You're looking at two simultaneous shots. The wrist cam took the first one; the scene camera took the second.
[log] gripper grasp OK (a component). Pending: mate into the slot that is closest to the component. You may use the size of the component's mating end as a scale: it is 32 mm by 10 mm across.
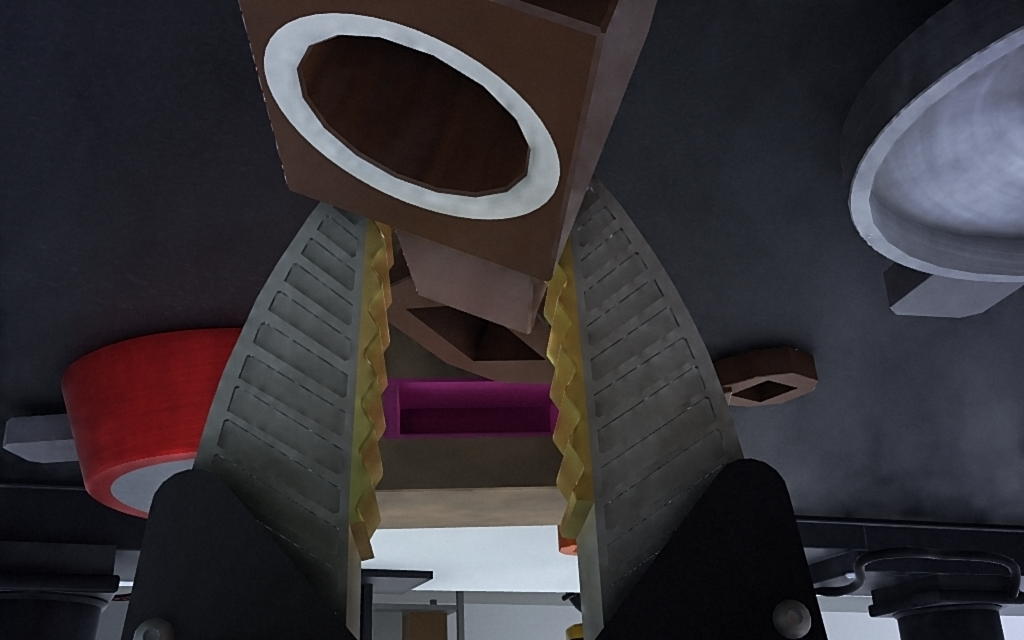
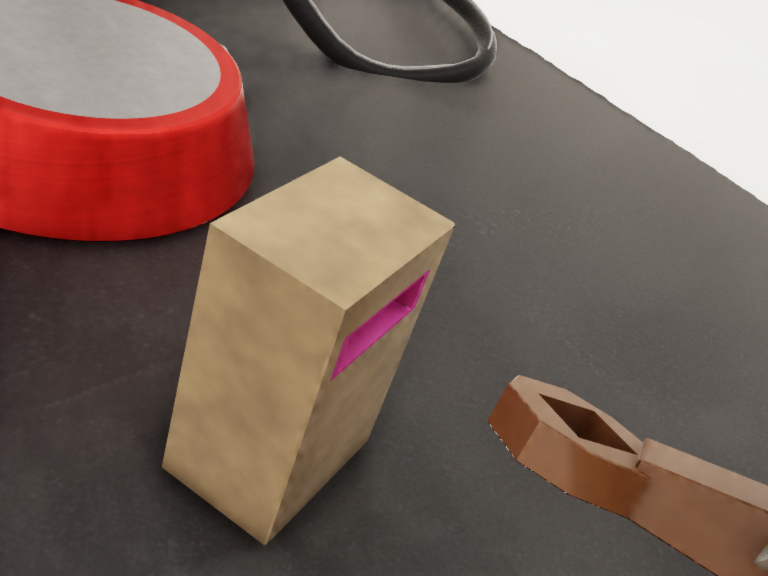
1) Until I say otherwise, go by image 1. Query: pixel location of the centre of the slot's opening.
(478, 407)
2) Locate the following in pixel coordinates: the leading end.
(482, 348)
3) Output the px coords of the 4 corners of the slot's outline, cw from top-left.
(397, 382), (557, 380), (560, 431), (397, 434)
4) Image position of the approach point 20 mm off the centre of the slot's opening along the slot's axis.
(482, 373)
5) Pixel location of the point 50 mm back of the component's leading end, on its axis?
(495, 211)
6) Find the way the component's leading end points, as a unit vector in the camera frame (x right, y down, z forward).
[-0.06, 0.39, 0.92]
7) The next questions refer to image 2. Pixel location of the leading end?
(502, 397)
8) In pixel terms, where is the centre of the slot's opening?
(383, 321)
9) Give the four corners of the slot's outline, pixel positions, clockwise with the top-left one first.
(350, 336), (424, 275), (410, 309), (337, 373)
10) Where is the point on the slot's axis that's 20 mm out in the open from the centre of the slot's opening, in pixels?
(456, 368)
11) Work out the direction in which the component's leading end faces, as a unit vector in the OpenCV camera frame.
[-0.82, -0.50, 0.27]
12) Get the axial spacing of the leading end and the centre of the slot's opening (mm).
31.9 mm
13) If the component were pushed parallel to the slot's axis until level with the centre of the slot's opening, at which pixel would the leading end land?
(384, 321)
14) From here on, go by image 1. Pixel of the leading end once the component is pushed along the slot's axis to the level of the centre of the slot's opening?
(476, 406)
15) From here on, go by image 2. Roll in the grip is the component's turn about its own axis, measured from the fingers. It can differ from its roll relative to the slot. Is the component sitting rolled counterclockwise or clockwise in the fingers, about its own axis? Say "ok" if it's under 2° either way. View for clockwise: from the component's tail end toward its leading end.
clockwise
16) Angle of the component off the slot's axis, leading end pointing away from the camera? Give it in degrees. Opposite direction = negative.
0
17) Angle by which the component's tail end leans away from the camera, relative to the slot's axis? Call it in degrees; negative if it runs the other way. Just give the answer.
0
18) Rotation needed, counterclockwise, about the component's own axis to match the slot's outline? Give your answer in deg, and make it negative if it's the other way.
22
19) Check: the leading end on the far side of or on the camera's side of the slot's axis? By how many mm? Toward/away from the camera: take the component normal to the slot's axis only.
far side, 0.5 mm
